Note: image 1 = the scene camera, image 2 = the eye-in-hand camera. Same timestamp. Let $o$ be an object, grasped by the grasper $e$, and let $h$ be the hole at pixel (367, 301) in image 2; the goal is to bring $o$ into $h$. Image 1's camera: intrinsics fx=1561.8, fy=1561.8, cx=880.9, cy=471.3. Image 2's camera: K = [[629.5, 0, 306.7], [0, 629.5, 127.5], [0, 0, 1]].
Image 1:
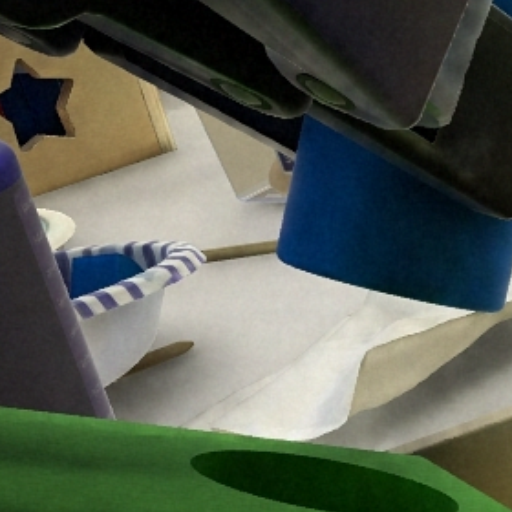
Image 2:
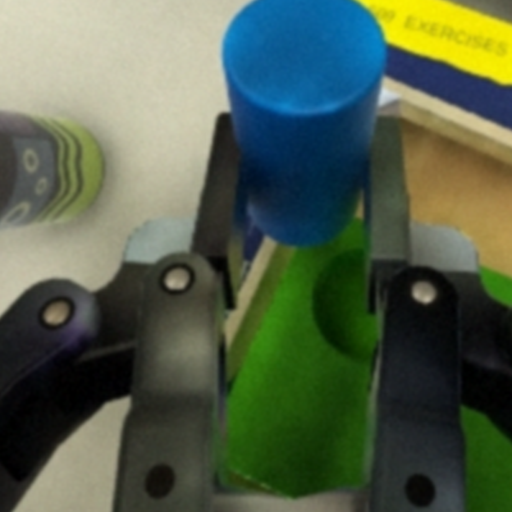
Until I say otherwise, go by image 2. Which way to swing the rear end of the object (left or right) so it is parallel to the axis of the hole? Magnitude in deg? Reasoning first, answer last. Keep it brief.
Leading end at (303, 194)
50 mm back along its center line: (303, 75)
If it were straight, that would be at (301, 77)
The difference has a component of 1.6 px right
At about 5.32 px/mm, that's 1.6 / 5.32 = 0.3 mm
Its rear end leans asin(0.3 / 50) = 0° that way
Answer: 0°

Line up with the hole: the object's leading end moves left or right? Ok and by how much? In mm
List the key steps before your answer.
Leading end at (303, 194), hole at (367, 301)
Gap along the axis ≈ 22.1 mm
Pushed straight in, it lands at (303, 227)
Its miss has a component of 71.1 px left
Scale that way ≈ 3.63 px/mm
Offset = 71.1 / 3.63 = 19.6 mm
Answer: 19.6 mm right

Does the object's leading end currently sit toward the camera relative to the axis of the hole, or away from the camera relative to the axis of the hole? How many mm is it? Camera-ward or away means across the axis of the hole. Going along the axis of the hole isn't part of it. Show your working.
Image 2: leading end at (303, 194), hole at (367, 301)
Image 1: leading end at (391, 286), hole at (328, 483)
Let g be the gap along the axis, d the offset away from image 2's camera, and s the offset to the right in image 2
s ≈ -19.6 mm
In image 2 it looks 20.6 mm out along the axis: 0.29 g + 0.94 d + 0.18 s = 20.6
In image 1 it looks 27.0 mm out along the axis: 0.98 g + 0.12 d - 0.16 s = 27.0
Solving: g = 22.0 mm, d = 18.9 mm
Answer: 18.9 mm away
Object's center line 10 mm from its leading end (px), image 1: (407, 212)
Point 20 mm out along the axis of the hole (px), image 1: (362, 317)
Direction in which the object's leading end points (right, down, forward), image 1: [-0.25, 0.96, 0.11]
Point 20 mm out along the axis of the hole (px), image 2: (374, 277)
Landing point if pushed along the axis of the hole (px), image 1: (357, 447)
